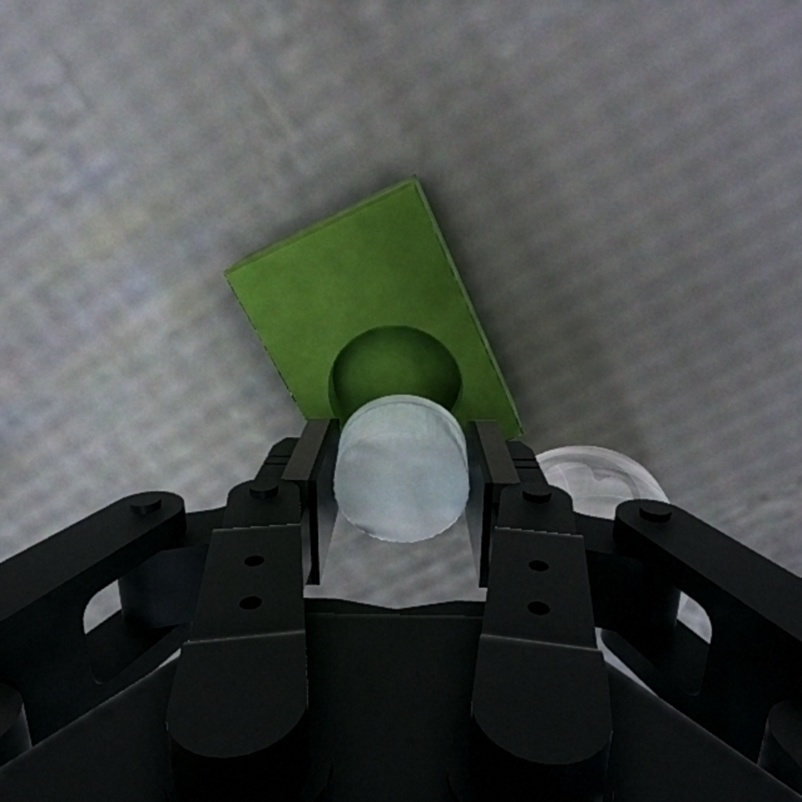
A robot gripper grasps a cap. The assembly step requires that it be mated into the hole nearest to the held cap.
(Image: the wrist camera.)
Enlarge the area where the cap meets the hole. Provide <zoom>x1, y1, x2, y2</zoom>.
<zoom>260, 260, 560, 560</zoom>
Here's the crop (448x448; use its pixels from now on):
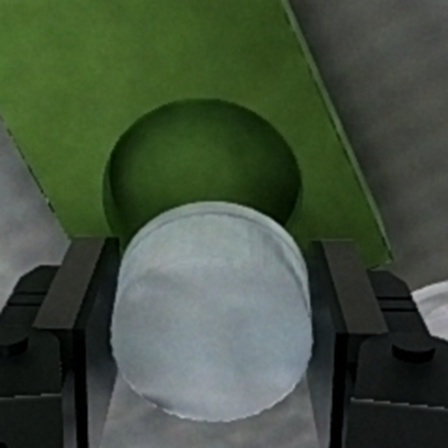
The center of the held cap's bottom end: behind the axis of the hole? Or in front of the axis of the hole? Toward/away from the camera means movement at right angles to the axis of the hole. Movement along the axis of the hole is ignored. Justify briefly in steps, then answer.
Leading end at (213, 286), hole at (202, 196)
Gap along the axis ≈ 21.0 mm
Pushed straight in, it lands at (217, 233)
Its miss has a component of 34.8 px away from the viewer
Scale that way ≈ 5.17 px/mm
Offset = 34.8 / 5.17 = 6.7 mm
Final answer: Behind
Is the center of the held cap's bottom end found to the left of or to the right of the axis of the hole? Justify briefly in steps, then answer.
Leading end at (213, 286), hole at (202, 196)
Gap along the axis ≈ 21.0 mm
Pushed straight in, it lands at (217, 233)
Its miss has a component of 18.6 px to the right
Scale that way ≈ 5.6 px/mm
Offset = 18.6 / 5.6 = 3.3 mm
Final answer: Right
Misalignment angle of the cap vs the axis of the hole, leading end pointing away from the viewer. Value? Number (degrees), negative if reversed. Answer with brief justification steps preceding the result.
If it were straight, the cap would be seen about 27° from end-on
It's seen about 33° from end-on
Its back end leans 33 - 27 = 6° away from the viewer, so its leading end points toward the viewer
Final answer: -6
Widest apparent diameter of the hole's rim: 201 px
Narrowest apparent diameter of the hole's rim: 189 px
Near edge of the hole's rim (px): (211, 98)
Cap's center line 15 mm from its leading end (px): (210, 341)
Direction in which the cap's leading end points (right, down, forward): [0.03, -0.48, 0.88]
